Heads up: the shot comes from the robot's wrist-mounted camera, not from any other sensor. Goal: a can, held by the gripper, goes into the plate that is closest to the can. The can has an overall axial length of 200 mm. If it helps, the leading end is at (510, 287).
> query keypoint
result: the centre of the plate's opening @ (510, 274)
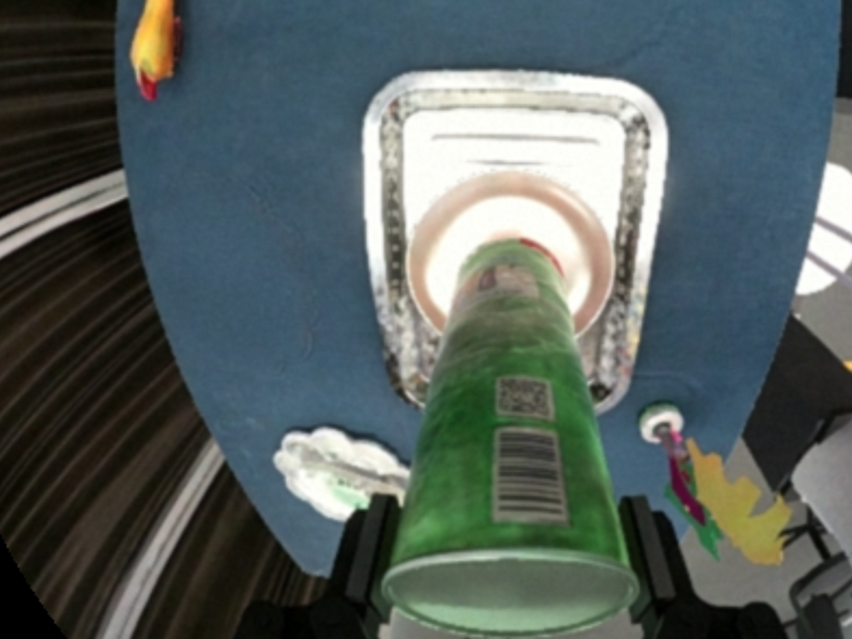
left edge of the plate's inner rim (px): (409, 272)
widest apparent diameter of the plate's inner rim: 202 px
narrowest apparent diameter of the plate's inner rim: 184 px
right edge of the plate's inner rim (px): (611, 275)
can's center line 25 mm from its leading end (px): (510, 305)
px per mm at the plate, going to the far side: 1.4
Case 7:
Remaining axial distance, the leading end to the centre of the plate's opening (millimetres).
Unclear at this size: probably 0 to 10 mm. A closer look would settle it.
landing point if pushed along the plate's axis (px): (510, 285)
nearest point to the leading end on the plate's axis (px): (510, 276)
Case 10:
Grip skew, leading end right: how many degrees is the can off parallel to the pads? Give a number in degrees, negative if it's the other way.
0
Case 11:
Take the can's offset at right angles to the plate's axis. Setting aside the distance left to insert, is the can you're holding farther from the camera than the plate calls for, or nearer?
Farther
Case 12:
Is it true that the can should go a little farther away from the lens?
No
